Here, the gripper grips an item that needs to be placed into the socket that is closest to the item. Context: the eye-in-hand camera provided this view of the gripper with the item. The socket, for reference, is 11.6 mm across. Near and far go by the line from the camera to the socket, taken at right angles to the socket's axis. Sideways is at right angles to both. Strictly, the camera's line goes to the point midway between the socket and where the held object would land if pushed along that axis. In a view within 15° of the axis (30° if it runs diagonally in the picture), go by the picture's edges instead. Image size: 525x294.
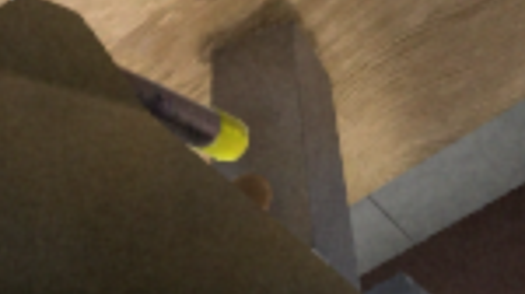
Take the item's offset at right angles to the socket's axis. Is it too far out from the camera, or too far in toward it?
Too far out from the camera, 4.5 mm.

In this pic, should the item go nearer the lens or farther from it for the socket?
Nearer

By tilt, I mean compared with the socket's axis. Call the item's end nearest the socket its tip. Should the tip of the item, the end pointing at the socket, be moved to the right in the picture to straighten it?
No

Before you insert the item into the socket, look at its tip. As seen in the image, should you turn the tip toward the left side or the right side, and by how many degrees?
The left side, 15 degrees

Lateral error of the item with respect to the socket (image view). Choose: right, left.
Right

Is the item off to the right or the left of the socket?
It's off to the right.
